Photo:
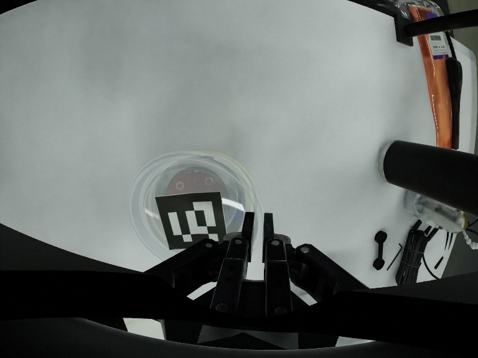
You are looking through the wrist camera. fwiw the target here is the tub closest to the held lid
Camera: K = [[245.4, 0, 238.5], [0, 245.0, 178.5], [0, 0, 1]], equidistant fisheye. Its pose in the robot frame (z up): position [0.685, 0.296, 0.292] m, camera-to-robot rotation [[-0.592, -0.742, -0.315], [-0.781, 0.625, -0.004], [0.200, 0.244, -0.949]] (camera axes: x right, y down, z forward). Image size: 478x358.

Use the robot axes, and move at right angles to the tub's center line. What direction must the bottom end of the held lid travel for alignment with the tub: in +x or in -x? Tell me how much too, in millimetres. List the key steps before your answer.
Move right ≈ 8.1 mm, along [-0.56, -0.83, 0.00]
Move away from the camera ≈ 4.3 mm, along [-0.83, 0.56, 0.00]
x: 8.1 × -0.56 + 4.3 × -0.83 = -8.1 mm
Answer: 8.1 mm -x
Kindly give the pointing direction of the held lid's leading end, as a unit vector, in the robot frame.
[-0.05, -0.31, -0.95]
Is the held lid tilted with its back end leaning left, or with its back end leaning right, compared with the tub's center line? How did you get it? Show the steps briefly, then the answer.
Leading end at [194, 216]
10 mm back along its center line: [191, 222]
If it were straight, that would be at [194, 221]
The difference has a component of 3.5 px left
At about 1.21 px/mm, that's 3.5 / 1.21 = 2.9 mm
Its back end leans asin(2.9 / 10) = 17° that way, so its leading end points right
Answer: left
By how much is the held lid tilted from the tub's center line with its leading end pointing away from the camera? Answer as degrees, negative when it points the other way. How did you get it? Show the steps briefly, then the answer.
Leading end at [194, 216]
10 mm back along its center line: [191, 222]
If it were straight, that would be at [194, 221]
The difference has a component of 1.5 px away from the camera
At about 1.11 px/mm, that's 1.5 / 1.11 = 1.4 mm
Its back end leans asin(1.4 / 10) = 8° that way, so its leading end points towards the camera
Answer: -8
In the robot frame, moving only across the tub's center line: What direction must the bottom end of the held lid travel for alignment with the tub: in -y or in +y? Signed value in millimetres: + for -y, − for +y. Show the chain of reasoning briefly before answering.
Move right ≈ 8.1 mm, along [-0.56, -0.83, 0.00]
Move away from the camera ≈ 4.3 mm, along [-0.83, 0.56, 0.00]
y: 8.1 × -0.83 + 4.3 × 0.56 = -4.3 mm
Answer: 4.3
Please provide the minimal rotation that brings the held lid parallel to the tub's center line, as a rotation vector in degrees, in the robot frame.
[18, -3, 0]
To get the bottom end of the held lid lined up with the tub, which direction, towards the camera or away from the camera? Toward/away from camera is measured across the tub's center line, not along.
away
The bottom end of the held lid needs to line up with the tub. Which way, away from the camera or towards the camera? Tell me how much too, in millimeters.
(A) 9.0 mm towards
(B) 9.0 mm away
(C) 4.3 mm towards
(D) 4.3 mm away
D
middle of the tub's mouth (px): [202, 209]
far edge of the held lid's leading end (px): [202, 261]
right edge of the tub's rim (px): [257, 203]
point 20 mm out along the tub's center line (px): [203, 218]
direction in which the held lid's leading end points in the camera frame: [0.09, -0.39, 0.92]
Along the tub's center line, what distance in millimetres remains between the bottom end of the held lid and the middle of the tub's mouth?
Unclear from this far: probably 4 to 29 mm. A closer look would settle it.
